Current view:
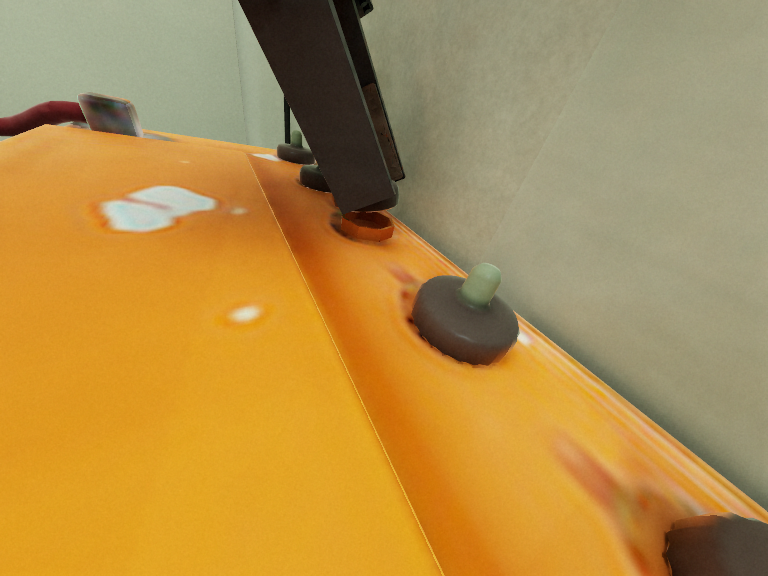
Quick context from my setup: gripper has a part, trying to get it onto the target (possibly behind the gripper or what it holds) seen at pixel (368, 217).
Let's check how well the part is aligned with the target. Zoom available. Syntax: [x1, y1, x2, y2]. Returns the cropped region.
[320, 160, 420, 260]
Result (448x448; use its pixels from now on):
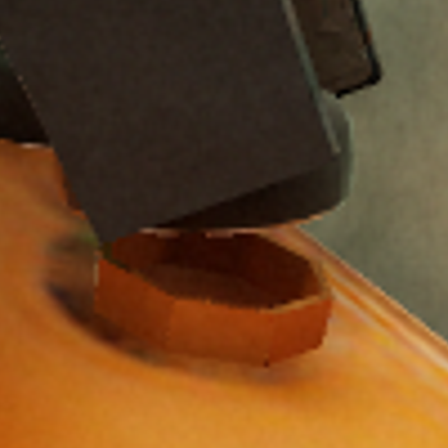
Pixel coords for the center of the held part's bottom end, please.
(207, 194)
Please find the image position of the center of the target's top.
(216, 259)
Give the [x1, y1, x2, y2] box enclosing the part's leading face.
[59, 160, 354, 237]
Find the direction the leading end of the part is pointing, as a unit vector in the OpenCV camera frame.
[0.00, 0.83, 0.56]
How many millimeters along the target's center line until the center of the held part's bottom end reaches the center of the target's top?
6 mm
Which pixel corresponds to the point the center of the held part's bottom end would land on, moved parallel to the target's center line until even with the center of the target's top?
(198, 242)
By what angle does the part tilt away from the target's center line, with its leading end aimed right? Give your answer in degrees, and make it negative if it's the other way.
13
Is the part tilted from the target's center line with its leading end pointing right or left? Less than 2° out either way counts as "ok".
Right
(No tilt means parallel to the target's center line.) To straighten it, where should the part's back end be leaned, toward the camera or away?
It should be leaned toward the camera.
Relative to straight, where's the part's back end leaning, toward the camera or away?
It's leaning away from the camera.
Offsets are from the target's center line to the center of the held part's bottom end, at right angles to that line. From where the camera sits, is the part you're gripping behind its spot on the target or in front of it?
Behind
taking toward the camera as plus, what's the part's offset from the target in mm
-4 mm
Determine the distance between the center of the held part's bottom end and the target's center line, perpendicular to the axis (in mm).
5 mm
